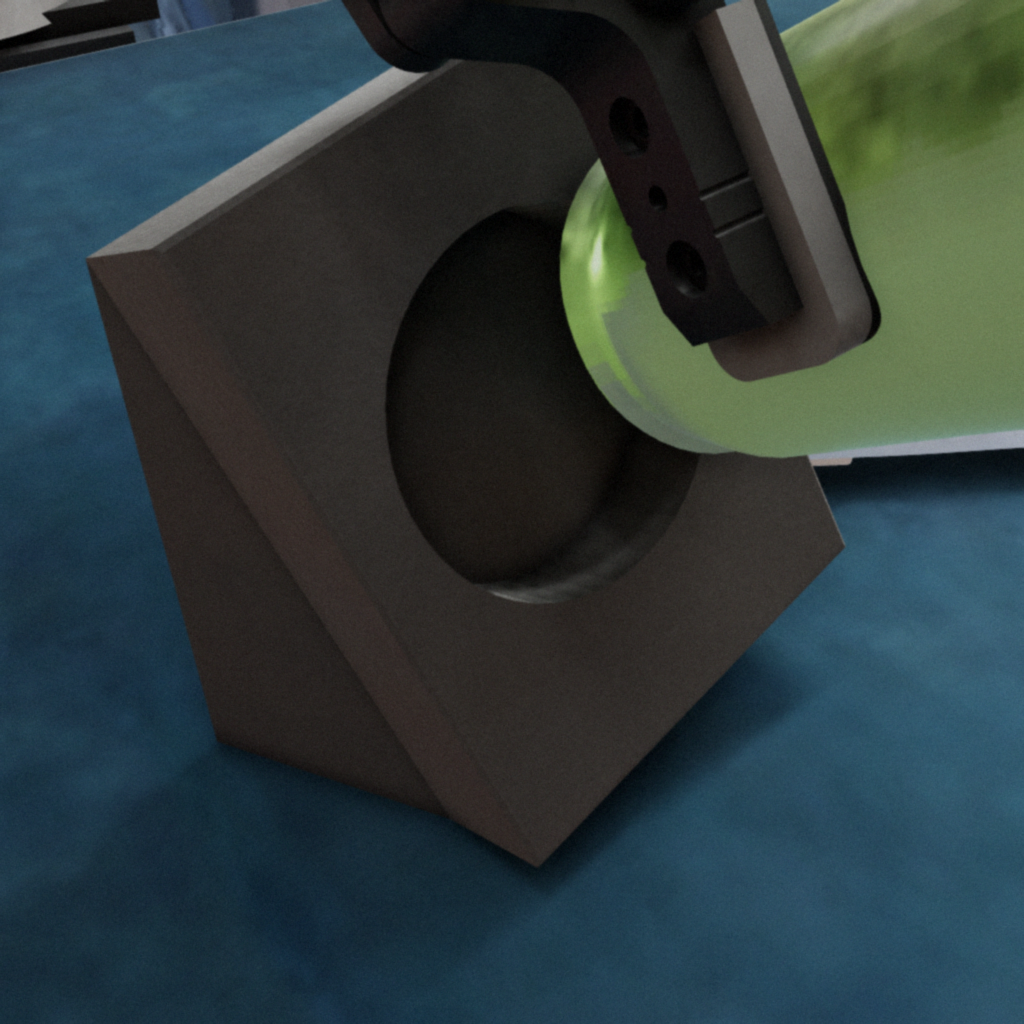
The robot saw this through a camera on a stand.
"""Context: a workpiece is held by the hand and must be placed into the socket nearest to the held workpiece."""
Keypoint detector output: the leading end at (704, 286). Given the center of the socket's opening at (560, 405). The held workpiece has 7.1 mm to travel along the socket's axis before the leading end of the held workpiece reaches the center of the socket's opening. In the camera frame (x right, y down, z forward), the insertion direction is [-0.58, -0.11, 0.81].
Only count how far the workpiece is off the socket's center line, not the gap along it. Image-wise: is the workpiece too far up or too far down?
Too far up
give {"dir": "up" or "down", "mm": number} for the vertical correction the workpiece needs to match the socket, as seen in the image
{"dir": "down", "mm": 19}
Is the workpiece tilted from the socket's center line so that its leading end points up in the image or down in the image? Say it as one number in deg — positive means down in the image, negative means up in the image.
9
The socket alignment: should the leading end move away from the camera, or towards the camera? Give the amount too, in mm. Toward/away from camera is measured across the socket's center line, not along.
23 mm towards
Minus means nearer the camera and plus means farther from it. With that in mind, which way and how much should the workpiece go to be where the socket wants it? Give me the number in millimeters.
-23 mm
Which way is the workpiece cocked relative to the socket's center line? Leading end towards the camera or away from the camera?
away
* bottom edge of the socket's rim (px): (557, 604)
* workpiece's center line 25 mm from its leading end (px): (810, 253)
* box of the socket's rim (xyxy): [385, 199, 707, 602]
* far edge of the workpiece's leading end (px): (835, 288)
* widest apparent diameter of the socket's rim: 405 px
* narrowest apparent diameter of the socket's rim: 320 px
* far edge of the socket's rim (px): (707, 402)
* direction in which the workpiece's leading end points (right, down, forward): [-0.46, 0.03, 0.89]
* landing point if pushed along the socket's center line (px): (673, 287)
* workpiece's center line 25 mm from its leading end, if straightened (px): (828, 281)
